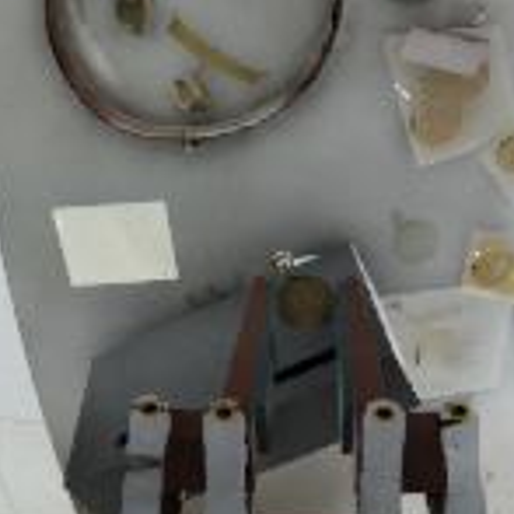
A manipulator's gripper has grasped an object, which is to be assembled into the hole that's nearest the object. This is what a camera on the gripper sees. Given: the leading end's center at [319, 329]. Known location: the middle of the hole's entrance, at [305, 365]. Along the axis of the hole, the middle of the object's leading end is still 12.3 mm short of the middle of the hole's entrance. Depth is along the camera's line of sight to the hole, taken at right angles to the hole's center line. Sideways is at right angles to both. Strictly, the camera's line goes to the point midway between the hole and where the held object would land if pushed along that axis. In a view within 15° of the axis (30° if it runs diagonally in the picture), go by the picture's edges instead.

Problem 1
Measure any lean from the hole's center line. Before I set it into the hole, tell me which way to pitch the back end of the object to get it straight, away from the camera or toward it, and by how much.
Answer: Toward the camera by 7°
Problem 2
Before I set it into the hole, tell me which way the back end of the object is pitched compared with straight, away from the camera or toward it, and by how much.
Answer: Away from the camera by 7°
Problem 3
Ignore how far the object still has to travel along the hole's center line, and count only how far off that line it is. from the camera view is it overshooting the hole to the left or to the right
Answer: to the right
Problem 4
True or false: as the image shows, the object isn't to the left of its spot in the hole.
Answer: True
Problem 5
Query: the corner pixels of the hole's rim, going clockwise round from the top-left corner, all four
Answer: [271, 374], [337, 344], [341, 356], [273, 386]
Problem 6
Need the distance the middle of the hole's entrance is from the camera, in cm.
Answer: 22.9 cm
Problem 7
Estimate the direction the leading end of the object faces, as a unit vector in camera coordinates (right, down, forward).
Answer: [0.42, 0.87, 0.26]
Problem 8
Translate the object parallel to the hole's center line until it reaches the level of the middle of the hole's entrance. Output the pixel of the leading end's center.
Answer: [333, 353]
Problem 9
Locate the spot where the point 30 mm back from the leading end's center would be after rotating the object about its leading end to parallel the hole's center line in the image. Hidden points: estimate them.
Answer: [280, 263]
